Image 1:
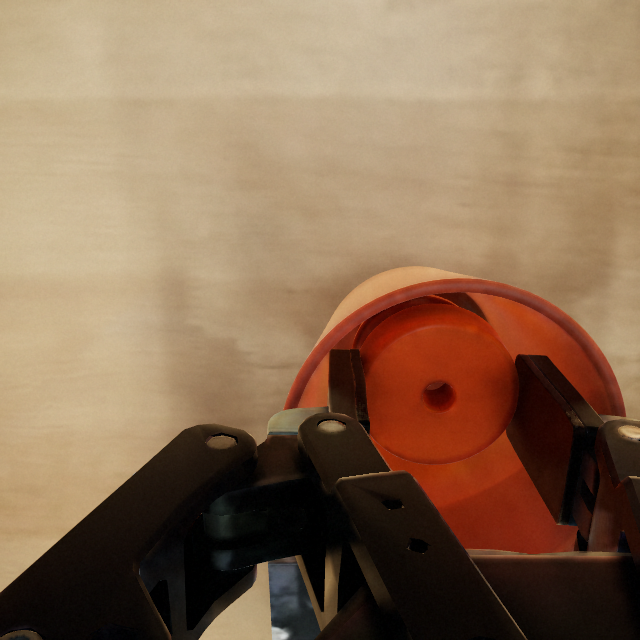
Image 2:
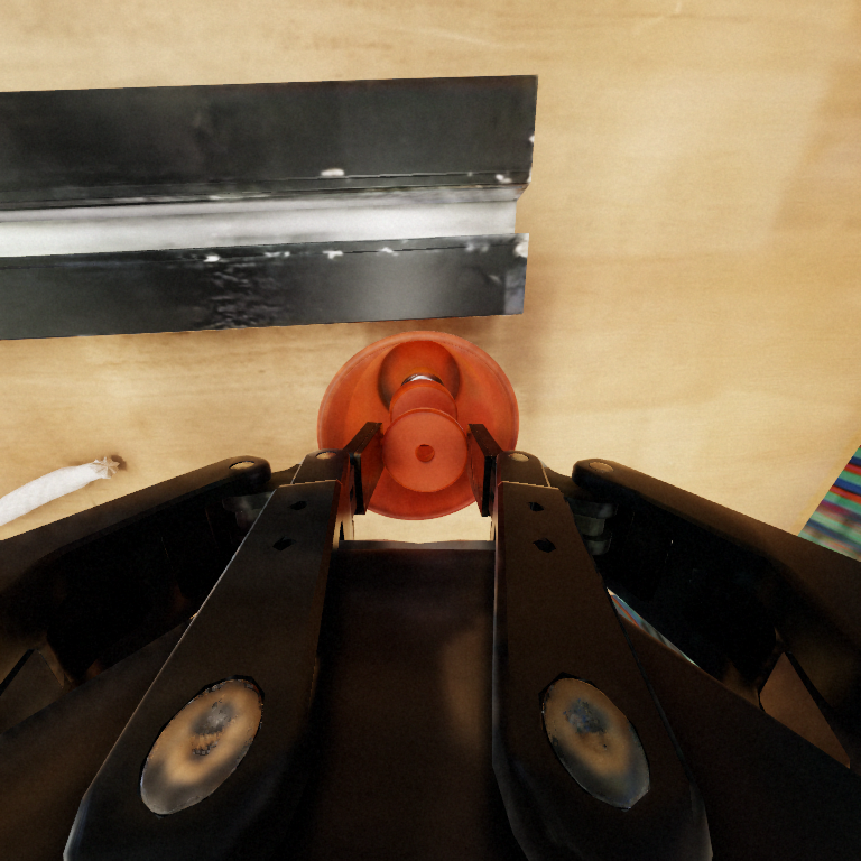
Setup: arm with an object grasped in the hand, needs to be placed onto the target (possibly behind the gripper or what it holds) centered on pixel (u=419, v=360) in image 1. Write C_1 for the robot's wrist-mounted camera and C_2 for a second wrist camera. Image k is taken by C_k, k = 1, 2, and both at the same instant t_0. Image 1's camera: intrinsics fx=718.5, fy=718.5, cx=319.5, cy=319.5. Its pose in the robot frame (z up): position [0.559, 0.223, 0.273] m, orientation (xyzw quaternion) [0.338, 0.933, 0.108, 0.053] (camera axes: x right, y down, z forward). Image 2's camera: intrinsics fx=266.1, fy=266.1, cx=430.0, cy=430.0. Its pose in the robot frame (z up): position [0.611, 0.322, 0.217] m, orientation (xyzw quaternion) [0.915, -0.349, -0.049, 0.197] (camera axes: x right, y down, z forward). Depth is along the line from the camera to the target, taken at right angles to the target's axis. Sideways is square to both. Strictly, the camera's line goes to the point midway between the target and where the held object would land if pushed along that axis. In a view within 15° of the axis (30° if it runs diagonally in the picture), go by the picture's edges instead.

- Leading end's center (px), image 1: (431,376)
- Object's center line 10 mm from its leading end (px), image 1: (438,395)
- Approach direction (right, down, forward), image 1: [0.03, -0.24, 0.97]
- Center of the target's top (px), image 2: (424,417)
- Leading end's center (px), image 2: (425,447)
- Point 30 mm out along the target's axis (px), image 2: (425,441)
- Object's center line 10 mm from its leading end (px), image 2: (425,455)
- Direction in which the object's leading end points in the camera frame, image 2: [0.00, -0.28, 0.96]
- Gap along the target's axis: 2.67 cm
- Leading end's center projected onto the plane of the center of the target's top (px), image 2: (424,425)
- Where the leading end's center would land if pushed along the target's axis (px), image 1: (419,345)
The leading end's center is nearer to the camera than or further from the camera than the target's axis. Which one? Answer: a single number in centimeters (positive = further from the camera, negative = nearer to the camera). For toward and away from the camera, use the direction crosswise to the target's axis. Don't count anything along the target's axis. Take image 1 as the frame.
-0.40
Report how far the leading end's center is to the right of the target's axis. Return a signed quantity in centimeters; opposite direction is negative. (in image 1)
0.15
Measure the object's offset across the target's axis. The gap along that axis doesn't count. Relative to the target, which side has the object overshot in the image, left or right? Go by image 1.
Right
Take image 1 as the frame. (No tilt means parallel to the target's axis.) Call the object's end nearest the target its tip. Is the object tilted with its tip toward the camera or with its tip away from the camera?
It's tilted 8° with its tip toward the camera.
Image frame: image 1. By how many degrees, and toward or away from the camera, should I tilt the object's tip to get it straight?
8 degrees, away from the camera.
